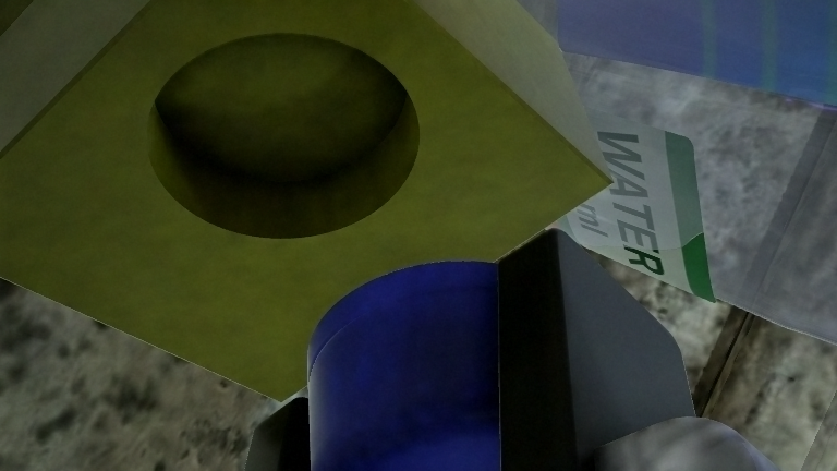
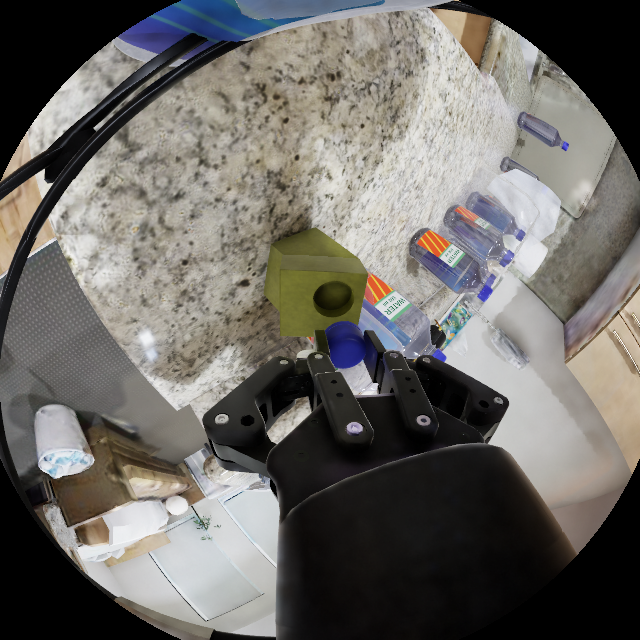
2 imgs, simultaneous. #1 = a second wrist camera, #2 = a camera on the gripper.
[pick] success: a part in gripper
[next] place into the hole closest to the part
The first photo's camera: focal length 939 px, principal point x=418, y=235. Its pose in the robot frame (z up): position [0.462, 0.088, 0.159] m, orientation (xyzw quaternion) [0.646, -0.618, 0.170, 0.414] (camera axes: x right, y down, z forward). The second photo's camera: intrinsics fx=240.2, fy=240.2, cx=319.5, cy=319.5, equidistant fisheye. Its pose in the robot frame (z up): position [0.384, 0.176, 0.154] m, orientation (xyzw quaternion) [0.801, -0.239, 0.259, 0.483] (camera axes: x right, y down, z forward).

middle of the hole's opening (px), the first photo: x=286, y=146
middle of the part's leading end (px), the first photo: x=446, y=352
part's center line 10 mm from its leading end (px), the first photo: x=457, y=429
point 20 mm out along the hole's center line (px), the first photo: x=294, y=270
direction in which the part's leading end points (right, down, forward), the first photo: [-0.09, -0.71, 0.70]
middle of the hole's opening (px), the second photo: x=333, y=299
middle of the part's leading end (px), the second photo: x=342, y=338
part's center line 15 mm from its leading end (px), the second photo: x=345, y=351
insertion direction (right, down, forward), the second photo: [-0.07, -0.57, 0.82]
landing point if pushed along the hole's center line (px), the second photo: x=337, y=318
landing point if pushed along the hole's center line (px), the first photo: x=414, y=190
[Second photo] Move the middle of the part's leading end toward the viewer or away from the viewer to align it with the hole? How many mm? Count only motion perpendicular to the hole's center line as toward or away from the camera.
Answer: toward, 18.3 mm
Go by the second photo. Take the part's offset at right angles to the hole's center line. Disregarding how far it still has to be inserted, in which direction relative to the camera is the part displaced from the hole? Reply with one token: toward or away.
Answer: away
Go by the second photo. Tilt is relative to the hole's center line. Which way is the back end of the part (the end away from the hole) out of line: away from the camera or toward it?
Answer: Toward it
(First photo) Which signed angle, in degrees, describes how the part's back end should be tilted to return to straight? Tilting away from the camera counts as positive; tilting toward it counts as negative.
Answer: +2°
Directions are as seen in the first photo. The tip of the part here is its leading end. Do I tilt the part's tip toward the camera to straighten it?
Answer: Yes.
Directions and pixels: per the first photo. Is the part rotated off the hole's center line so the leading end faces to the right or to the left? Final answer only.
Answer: right
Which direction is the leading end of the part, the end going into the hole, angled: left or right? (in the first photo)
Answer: right
